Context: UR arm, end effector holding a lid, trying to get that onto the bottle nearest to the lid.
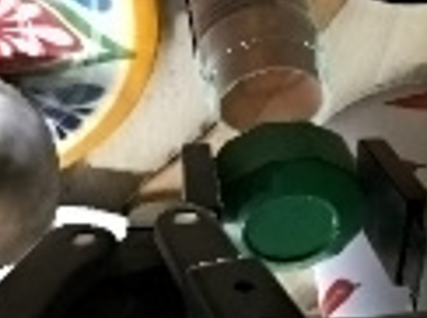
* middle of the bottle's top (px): [272, 107]
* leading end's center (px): [280, 182]
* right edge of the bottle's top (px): [332, 96]
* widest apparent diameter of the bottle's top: 122 px
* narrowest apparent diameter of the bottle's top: 75 px
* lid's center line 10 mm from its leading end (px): [286, 209]
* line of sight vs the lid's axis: 43°
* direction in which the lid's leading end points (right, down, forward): [-0.02, -0.68, 0.73]
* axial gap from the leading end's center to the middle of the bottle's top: 2.6 cm
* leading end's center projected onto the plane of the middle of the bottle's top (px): [266, 103]

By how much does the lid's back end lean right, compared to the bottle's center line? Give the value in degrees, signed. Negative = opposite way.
3

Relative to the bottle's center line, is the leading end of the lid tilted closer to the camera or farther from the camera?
farther

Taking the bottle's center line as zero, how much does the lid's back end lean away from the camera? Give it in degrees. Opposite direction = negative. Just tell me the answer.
-16

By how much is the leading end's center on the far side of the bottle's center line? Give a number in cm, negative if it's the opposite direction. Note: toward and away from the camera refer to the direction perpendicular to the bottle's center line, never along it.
-0.2
